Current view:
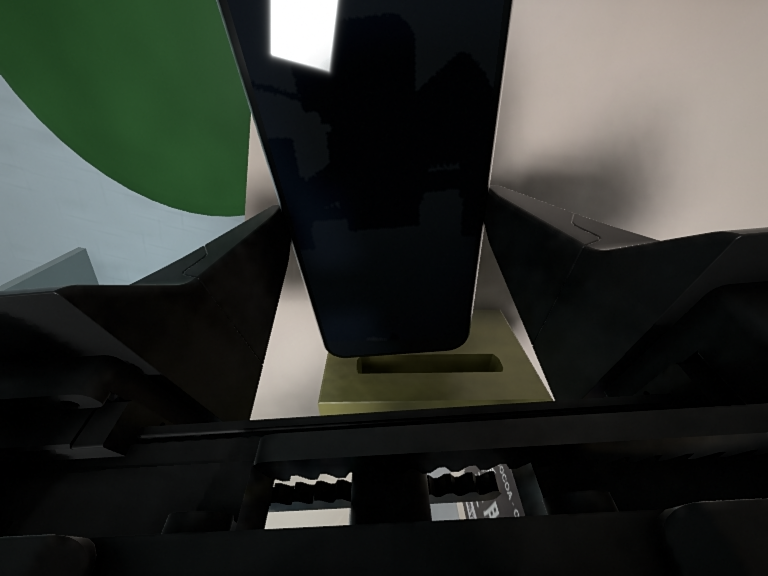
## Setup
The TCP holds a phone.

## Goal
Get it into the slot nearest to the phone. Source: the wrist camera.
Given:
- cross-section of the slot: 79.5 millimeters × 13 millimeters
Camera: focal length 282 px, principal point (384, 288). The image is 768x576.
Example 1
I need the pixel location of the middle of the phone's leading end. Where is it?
(396, 351)

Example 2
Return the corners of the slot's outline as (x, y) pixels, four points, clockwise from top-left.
(357, 355), (496, 353), (505, 371), (355, 373)

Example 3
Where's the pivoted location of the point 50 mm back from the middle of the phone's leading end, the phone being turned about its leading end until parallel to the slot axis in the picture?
(400, 268)

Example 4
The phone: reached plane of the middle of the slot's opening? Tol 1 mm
No

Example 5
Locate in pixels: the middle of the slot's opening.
(429, 363)

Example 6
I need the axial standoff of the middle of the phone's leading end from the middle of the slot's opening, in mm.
9.8 mm

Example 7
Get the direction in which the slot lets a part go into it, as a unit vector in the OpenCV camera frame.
[0.00, 0.83, 0.56]

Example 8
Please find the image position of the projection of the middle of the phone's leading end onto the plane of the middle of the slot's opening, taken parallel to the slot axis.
(396, 363)

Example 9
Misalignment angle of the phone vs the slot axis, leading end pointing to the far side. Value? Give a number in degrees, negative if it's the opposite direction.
+3

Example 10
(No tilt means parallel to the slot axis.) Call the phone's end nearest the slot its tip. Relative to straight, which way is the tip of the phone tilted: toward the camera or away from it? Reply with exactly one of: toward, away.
away

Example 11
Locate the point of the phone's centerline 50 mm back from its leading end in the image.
(389, 272)

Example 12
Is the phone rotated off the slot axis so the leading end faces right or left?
Right

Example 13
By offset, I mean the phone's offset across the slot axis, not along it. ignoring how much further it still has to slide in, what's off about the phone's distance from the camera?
it's too close

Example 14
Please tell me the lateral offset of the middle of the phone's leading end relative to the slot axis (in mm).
18.0 mm
